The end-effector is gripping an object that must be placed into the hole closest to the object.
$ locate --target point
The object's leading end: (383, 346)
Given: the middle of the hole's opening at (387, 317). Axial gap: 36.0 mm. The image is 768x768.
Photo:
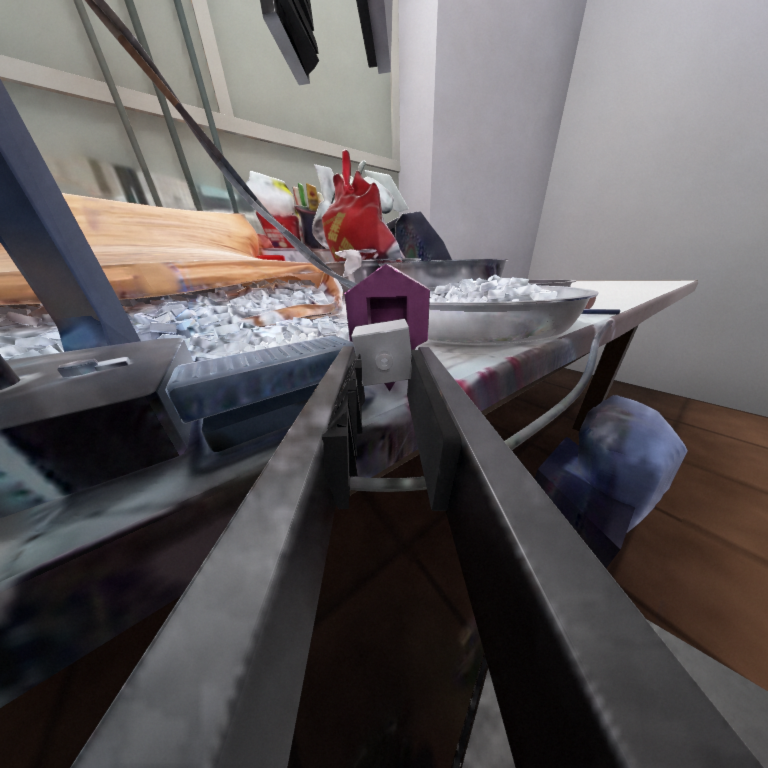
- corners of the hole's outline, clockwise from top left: (366, 297), (406, 296), (406, 336), (369, 337)
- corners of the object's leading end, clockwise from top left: (355, 326), (404, 318), (409, 364), (364, 371)
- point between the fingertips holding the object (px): (385, 373)
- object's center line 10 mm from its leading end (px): (384, 355)
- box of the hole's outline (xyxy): [366, 296, 406, 337]
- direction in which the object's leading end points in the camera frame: [-0.02, -0.46, 0.89]
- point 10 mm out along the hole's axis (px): (384, 321)
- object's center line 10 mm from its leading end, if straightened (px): (380, 355)
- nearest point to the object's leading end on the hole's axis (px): (377, 335)
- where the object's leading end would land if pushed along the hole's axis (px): (391, 326)
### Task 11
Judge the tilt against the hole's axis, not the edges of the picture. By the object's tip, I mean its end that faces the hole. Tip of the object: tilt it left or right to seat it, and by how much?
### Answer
Right by 7°
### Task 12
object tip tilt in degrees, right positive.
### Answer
-7
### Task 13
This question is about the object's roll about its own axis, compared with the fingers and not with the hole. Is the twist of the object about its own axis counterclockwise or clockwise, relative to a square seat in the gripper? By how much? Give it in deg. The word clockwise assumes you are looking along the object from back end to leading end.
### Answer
10 degrees counterclockwise
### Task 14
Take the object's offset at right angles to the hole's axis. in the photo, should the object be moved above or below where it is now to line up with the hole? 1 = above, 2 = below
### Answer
1
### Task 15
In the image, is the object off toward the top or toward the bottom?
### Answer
Bottom
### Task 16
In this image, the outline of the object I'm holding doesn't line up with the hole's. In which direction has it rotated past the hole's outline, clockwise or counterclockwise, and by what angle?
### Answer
Counterclockwise, 6°.
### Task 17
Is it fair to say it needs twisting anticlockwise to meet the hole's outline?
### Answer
No
